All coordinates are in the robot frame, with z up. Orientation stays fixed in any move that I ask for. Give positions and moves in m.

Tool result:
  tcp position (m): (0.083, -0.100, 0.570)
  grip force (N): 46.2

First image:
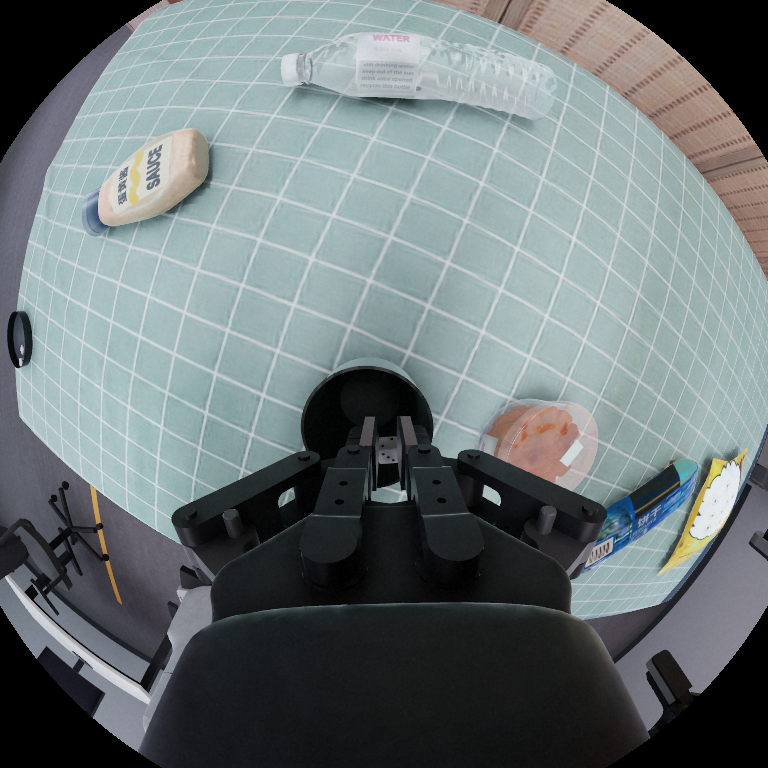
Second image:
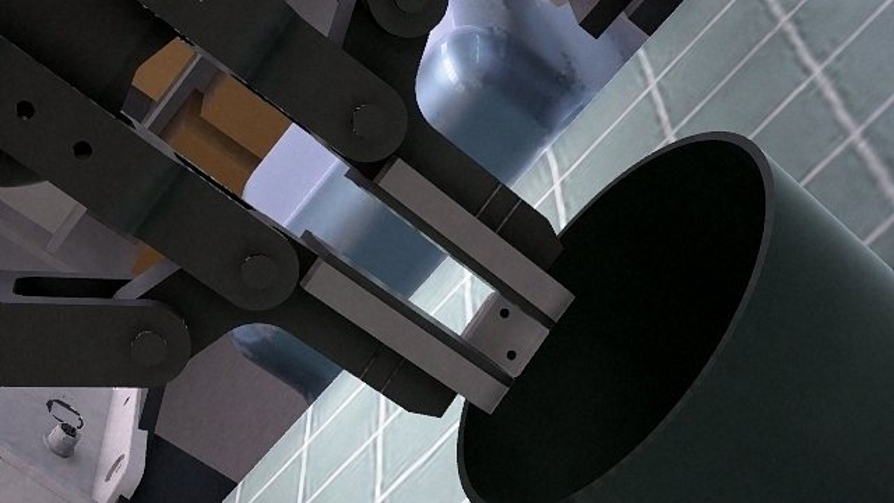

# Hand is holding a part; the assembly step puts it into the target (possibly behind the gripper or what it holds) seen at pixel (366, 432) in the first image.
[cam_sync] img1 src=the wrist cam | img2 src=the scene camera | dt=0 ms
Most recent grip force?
46.2 N
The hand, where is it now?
(0.083, -0.100, 0.570)
